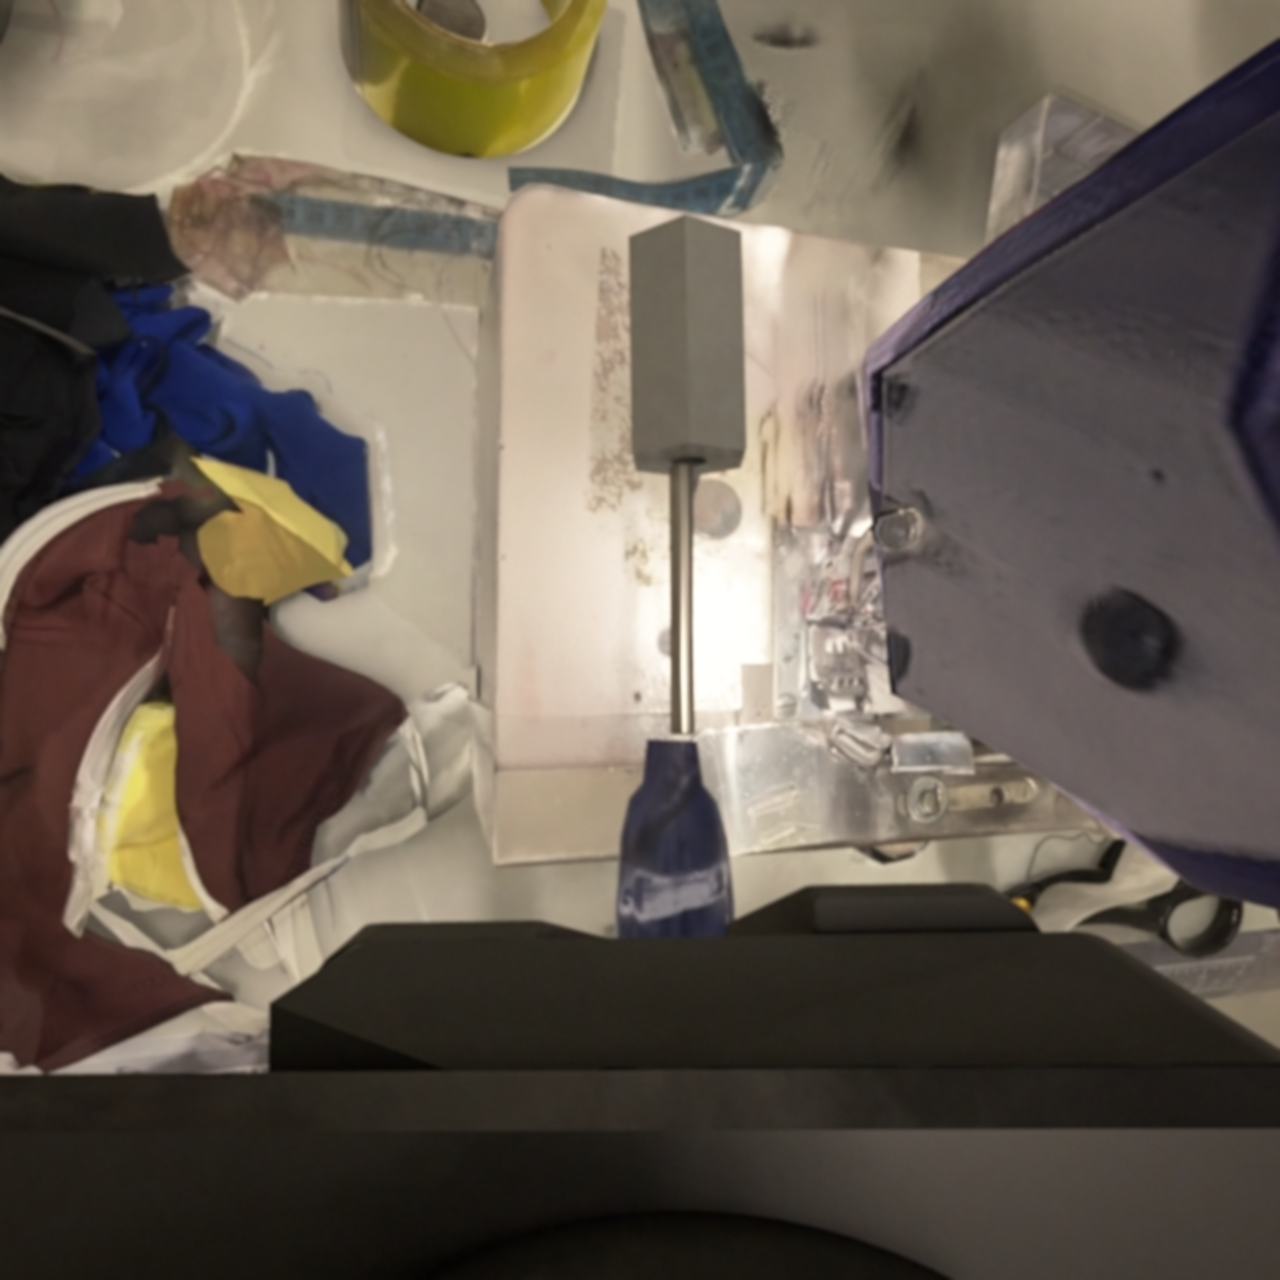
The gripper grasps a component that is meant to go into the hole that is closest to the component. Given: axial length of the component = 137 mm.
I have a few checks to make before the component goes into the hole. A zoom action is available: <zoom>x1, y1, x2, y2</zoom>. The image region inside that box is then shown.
<zoom>550, 360, 790, 600</zoom>
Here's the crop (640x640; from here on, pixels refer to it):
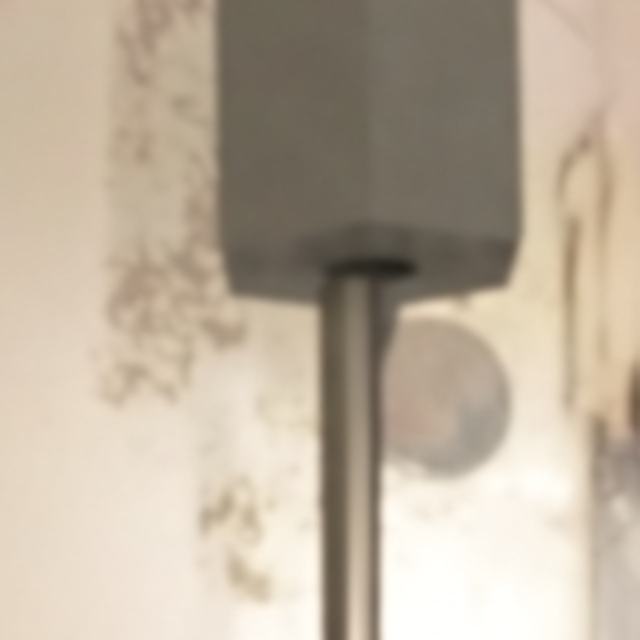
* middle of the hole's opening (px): (369, 271)
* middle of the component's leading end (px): (349, 284)
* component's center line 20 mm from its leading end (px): (354, 552)
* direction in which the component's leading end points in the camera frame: [-0.01, -0.99, 0.10]
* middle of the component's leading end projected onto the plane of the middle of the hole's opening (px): (349, 264)
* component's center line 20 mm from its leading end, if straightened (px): (354, 555)
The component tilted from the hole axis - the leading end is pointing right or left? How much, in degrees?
right, 0.1°
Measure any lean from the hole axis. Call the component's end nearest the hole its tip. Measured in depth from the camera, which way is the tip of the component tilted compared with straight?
Away from the camera
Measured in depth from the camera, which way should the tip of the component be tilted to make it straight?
Toward the camera
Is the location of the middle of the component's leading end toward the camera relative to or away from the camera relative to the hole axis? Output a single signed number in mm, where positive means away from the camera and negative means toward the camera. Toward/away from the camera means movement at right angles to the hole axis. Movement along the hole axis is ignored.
-1.8
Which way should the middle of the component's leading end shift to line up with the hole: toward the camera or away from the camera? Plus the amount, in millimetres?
away, 1.8 mm
